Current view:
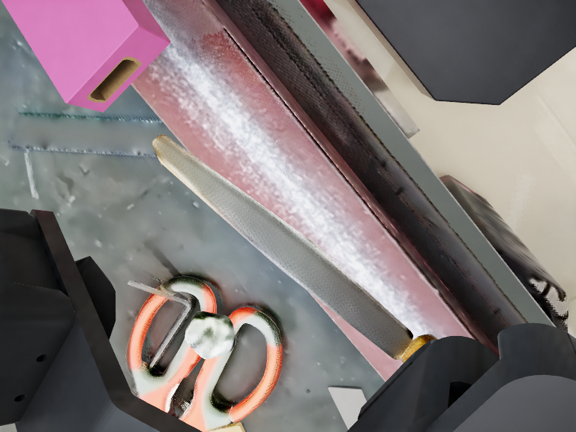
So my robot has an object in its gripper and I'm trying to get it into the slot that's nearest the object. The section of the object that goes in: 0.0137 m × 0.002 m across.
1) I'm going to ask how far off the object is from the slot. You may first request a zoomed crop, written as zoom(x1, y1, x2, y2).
zoom(40, 10, 370, 340)
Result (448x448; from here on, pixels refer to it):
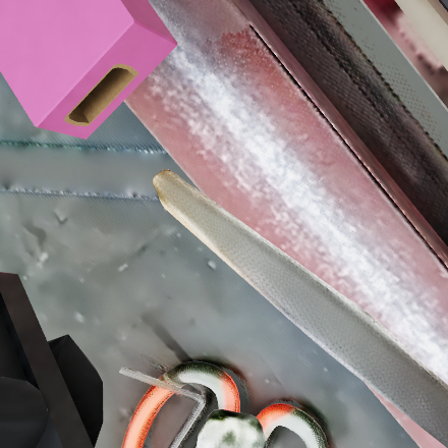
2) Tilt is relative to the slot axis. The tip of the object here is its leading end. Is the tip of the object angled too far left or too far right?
Too far left
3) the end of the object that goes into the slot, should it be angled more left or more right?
right
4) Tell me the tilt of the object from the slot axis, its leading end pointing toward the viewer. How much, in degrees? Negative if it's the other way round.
-1
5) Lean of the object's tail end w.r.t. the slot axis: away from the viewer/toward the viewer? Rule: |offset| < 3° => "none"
none
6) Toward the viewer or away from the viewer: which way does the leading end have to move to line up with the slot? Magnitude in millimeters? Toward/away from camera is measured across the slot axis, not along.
toward, 2.0 mm
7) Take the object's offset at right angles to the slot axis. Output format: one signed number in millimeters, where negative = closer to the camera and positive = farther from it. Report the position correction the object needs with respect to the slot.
-2.0
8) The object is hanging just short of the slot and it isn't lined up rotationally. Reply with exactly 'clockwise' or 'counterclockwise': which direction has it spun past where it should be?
counterclockwise
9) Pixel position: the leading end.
[154, 175]
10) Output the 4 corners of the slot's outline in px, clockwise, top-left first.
[115, 65], [136, 73], [87, 124], [65, 118]
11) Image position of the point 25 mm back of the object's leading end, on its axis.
[228, 236]
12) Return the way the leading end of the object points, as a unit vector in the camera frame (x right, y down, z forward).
[-0.77, -0.62, 0.17]
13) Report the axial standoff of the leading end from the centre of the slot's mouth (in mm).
25.1 mm
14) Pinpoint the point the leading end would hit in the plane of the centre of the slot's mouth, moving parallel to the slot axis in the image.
[104, 99]
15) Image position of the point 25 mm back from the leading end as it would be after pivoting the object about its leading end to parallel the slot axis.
[207, 255]
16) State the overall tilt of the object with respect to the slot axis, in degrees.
16°
